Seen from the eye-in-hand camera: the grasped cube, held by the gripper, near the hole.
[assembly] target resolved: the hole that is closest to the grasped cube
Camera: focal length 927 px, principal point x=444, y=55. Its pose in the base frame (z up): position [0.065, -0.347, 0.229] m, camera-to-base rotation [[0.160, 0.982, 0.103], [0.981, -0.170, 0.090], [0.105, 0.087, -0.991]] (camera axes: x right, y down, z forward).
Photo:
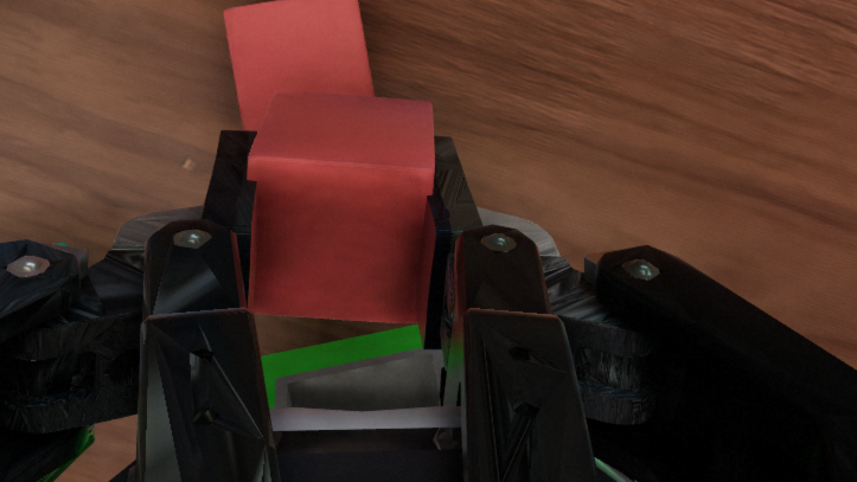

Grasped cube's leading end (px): x=338, y=271
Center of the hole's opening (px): x=365, y=418
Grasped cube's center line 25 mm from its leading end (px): x=346, y=143
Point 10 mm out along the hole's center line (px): x=356, y=374
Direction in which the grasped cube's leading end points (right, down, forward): [-0.09, 0.95, 0.31]

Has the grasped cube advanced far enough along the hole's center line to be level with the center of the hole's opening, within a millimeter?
No
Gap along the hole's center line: 30.8 mm
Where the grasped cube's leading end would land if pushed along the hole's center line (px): x=365, y=412

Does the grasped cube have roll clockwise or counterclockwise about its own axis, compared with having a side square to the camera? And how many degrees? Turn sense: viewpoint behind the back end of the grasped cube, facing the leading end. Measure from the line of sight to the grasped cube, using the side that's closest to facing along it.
Clockwise, 3 degrees

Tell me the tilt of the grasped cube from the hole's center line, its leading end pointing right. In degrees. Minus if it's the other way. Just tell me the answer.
-13

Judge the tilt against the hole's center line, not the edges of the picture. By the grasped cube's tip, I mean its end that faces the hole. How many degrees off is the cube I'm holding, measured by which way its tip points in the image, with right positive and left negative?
-13°

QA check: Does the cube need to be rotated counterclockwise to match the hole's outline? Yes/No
Yes

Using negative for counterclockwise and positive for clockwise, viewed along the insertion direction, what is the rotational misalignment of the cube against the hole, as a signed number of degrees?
+7°

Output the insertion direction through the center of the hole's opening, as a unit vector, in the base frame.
[0.98, 0.00, -0.21]

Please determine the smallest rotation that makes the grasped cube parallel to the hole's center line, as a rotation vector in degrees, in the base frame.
[3, -2, 13]

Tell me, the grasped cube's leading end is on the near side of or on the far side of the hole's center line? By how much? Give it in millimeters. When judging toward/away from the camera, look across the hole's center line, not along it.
Far side, 1.6 mm

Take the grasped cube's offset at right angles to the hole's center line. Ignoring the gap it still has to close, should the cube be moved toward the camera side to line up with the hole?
Yes

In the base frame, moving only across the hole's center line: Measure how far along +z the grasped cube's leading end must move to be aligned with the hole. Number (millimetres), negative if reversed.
1.6
